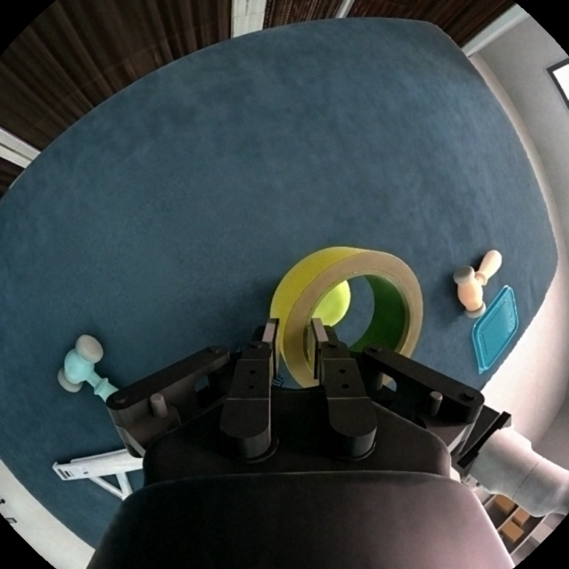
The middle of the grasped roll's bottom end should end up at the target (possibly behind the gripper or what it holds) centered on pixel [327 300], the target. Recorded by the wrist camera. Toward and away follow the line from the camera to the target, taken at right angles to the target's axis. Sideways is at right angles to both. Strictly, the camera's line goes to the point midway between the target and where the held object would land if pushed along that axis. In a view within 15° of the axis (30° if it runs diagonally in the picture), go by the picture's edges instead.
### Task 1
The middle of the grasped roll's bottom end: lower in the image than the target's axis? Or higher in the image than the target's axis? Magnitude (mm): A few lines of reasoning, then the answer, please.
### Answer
Leading end at [334, 310], target at [327, 300]
Gap along the axis ≈ 11.2 mm
Pushed straight on, it lands at [329, 308]
Its miss has a component of 7.2 px toward the bottom of the picture
Scale that way ≈ 1.19 px/mm
Offset = 7.2 / 1.19 = 6.1 mm
=> 6.1 mm lower
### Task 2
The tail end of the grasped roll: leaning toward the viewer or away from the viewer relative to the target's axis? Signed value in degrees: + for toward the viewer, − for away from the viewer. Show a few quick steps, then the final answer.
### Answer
Leading end at [334, 310]
30 mm back along its center line: [350, 323]
If it were straight, that would be at [349, 317]
The difference has a component of 3.1 px away from the viewer
At about 1.26 px/mm, that's 3.1 / 1.26 = 2.5 mm
Its tail end leans asin(2.5 / 30) = 5° that way, so its leading end points toward the viewer
=> -5
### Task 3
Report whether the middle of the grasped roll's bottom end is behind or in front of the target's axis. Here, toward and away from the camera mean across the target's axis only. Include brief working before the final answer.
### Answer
Leading end at [334, 310], target at [327, 300]
Gap along the axis ≈ 11.2 mm
Pushed straight on, it lands at [329, 308]
Its miss has a component of 5.3 px away from the viewer
Scale that way ≈ 1.1 px/mm
Offset = 5.3 / 1.1 = 4.8 mm
=> Behind
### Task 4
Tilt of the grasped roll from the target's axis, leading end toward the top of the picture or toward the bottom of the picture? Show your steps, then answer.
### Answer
Leading end at [334, 310]
30 mm back along its center line: [350, 323]
If it were straight, that would be at [349, 317]
The difference has a component of 4.8 px toward the bottom of the picture
At about 1.44 px/mm, that's 4.8 / 1.44 = 3.3 mm
Its tail end leans asin(3.3 / 30) = 6° that way, so its leading end points toward the top of the picture
=> Up
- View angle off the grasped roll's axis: 29 degrees
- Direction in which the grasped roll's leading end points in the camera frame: [-0.20, -0.19, 0.96]
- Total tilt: 8 degrees
